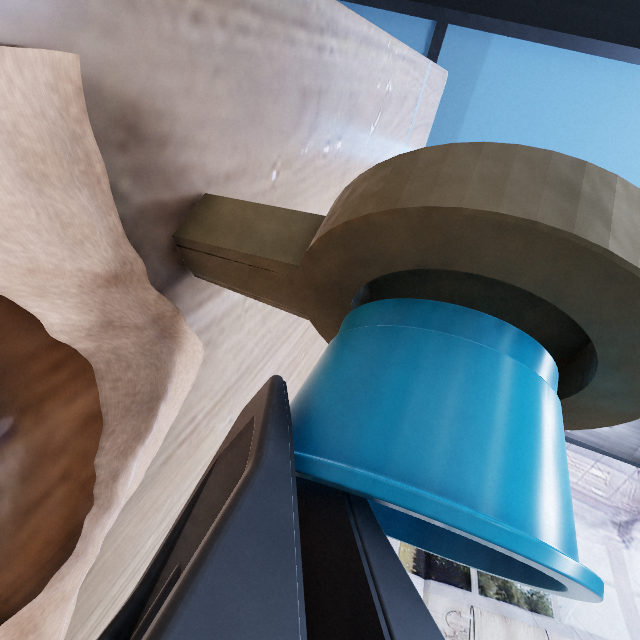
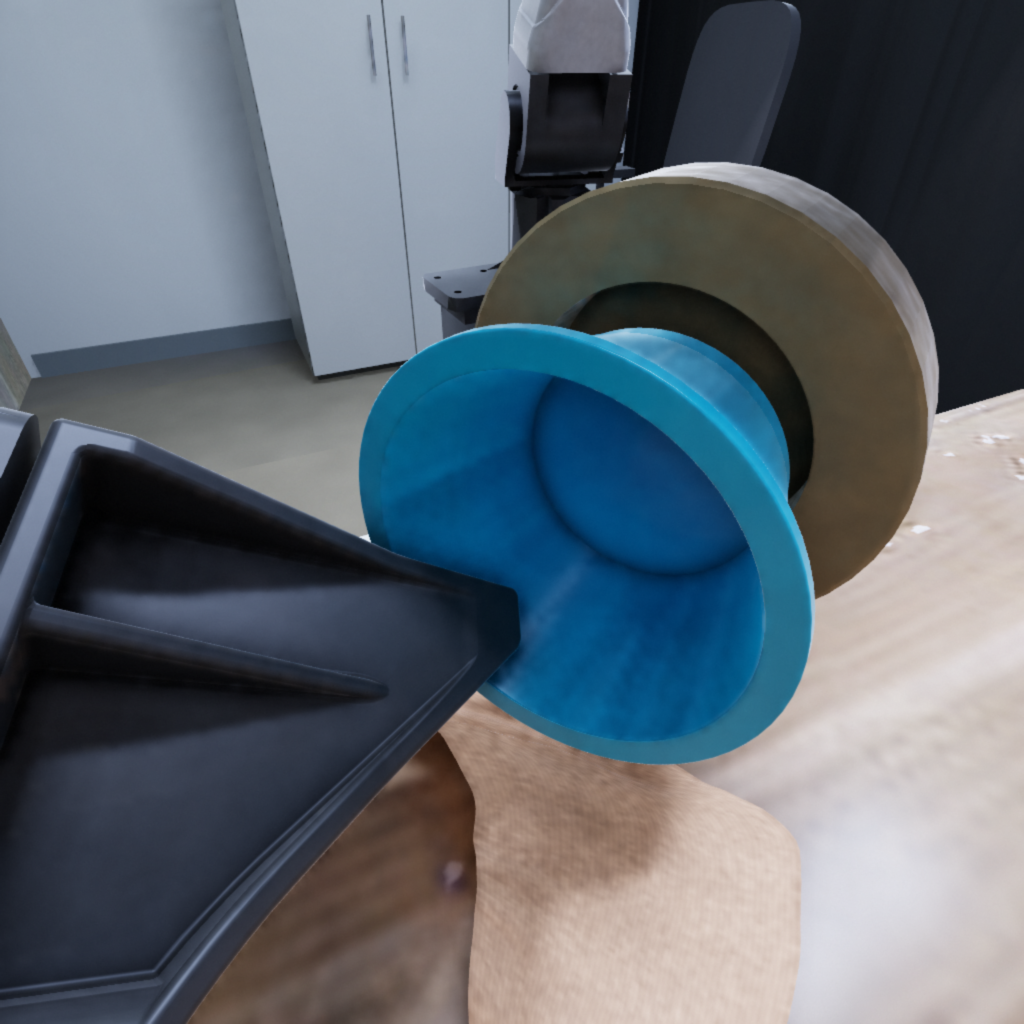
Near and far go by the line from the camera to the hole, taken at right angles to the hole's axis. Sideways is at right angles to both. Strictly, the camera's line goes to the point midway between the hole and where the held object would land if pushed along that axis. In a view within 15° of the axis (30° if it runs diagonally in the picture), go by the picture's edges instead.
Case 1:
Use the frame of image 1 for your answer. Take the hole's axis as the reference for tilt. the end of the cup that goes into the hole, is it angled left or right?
left
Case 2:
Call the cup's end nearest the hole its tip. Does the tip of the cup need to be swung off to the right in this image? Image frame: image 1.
Yes.
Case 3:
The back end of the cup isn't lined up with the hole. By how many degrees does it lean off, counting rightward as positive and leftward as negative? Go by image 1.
+3°
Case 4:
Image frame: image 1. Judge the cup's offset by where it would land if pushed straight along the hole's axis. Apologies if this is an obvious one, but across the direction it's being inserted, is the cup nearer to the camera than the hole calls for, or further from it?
further
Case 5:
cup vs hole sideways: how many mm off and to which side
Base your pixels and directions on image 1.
4 mm, left
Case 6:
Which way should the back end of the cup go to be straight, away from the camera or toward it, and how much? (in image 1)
Toward the camera, 2 degrees.
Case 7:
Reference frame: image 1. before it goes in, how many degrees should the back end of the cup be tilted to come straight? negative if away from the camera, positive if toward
+2°
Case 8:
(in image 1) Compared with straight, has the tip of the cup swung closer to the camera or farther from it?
closer
